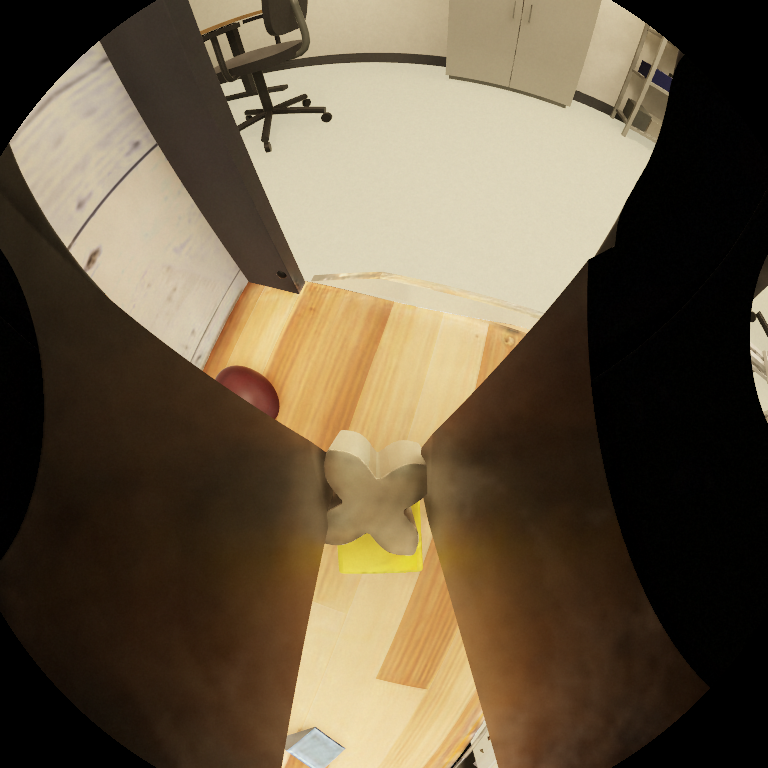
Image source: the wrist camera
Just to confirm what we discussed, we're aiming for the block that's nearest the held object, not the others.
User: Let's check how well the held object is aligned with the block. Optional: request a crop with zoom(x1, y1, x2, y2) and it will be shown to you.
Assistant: zoom(120, 250, 500, 630)
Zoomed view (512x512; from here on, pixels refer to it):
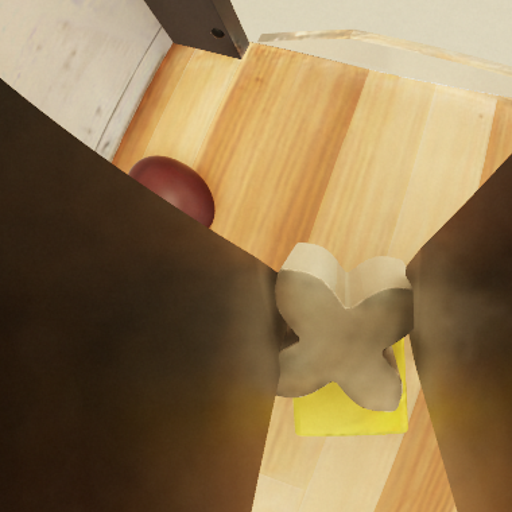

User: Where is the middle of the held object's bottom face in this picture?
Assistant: (341,301)

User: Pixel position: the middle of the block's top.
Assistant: (347,382)

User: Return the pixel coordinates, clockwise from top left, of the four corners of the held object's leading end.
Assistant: (295,240), (404,258), (384,356), (280,340)

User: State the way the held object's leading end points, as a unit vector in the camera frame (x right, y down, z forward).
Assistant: [-0.03, -0.02, 1.00]

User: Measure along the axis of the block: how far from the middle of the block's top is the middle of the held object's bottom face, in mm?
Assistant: Unclear when looking along the axis: about 7 to 18 mm. A side view would settle it.

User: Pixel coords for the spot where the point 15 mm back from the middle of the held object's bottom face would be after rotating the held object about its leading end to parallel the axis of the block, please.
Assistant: (334,300)

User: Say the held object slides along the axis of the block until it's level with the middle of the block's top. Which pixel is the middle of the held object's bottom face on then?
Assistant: (344,301)

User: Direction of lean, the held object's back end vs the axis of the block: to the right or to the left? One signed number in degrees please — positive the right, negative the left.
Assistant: +4

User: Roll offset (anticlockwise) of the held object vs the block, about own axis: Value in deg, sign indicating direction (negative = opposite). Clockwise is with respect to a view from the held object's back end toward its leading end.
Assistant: -13

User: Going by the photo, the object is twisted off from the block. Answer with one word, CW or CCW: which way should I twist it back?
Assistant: CCW

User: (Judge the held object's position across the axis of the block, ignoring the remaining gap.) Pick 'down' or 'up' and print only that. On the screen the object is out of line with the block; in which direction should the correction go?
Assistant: down

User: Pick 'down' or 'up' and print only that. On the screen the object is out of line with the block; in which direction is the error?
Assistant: up

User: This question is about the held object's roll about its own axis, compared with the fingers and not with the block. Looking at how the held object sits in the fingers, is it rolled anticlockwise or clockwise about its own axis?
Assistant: Clockwise

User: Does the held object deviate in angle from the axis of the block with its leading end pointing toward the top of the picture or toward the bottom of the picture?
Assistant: Up

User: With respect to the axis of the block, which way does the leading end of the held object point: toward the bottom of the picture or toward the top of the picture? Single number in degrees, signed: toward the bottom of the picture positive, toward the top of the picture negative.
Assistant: -19

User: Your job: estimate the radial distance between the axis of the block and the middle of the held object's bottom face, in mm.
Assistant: 20.1
